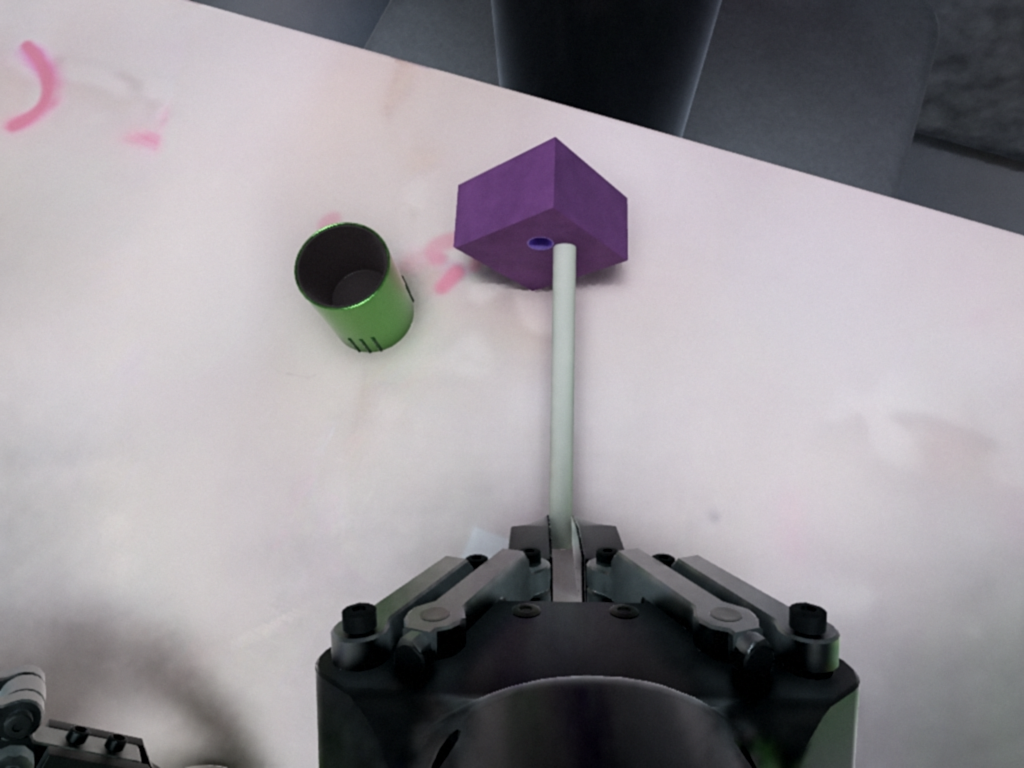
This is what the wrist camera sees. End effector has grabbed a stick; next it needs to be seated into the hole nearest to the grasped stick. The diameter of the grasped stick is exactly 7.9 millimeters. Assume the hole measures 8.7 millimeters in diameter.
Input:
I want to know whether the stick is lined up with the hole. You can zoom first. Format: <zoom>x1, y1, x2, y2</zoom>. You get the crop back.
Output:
<zoom>490, 190, 650, 350</zoom>
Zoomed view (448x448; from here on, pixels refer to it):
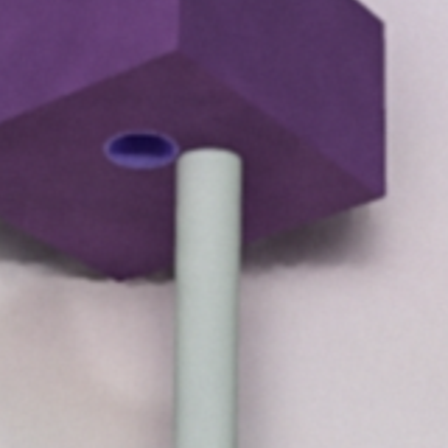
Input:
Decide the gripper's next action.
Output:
Tilt the stick's rear end 12° toward the viewer, pivoting on its leading end. Move the stick 8.7 mm to the left and 7.6 mm away from the viewer. Then push it straight in.
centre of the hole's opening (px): (141, 150)
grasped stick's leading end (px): (209, 157)
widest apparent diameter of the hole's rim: 67 px
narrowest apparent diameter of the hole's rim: 33 px
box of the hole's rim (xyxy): [107, 133, 175, 166]
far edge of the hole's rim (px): (141, 166)
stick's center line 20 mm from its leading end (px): (206, 314)
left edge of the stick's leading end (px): (177, 157)
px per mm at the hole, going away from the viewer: 3.8
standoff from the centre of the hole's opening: 5.1 mm
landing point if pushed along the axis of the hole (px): (210, 121)
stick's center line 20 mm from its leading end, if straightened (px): (206, 304)
